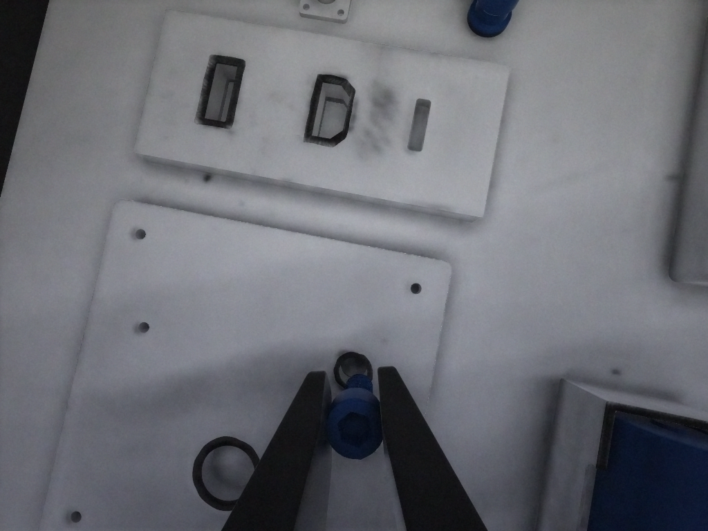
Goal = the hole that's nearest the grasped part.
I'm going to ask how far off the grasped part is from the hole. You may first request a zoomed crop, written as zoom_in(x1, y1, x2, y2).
zoom_in(330, 340, 430, 440)
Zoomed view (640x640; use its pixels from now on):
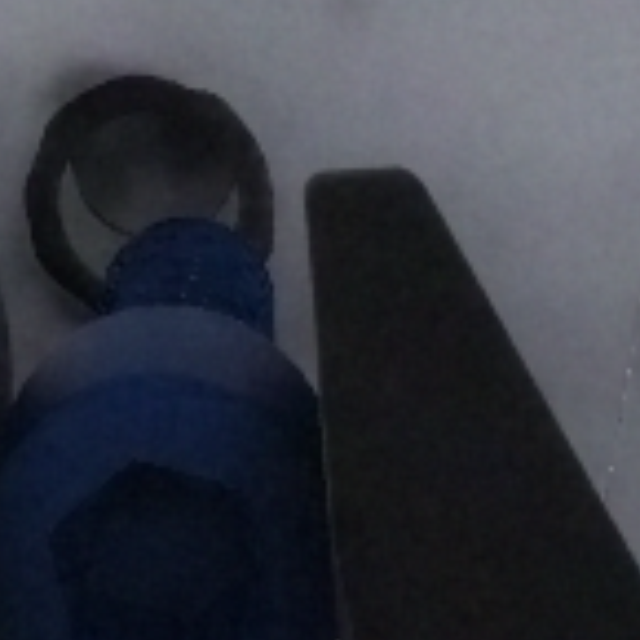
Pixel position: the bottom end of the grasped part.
(187, 302)
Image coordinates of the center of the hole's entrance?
(148, 205)
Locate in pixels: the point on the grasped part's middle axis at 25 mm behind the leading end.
(162, 533)
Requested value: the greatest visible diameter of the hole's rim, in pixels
185 px
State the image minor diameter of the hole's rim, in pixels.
177 px
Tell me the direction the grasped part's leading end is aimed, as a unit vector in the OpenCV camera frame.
[0.05, 0.06, 1.00]
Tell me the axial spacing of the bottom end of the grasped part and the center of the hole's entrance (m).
0.0025 m
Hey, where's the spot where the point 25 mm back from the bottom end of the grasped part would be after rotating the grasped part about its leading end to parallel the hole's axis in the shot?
(175, 541)
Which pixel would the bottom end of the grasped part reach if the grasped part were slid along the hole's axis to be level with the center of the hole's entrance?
(188, 285)
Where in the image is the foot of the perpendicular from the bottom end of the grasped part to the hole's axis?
(146, 220)
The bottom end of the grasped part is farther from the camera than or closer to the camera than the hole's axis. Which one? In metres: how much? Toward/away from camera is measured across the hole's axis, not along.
Farther, 0.0036 m
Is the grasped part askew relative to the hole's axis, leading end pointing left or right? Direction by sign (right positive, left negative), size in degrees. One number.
+1
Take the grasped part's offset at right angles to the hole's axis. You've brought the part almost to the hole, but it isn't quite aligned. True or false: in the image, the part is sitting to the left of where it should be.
False
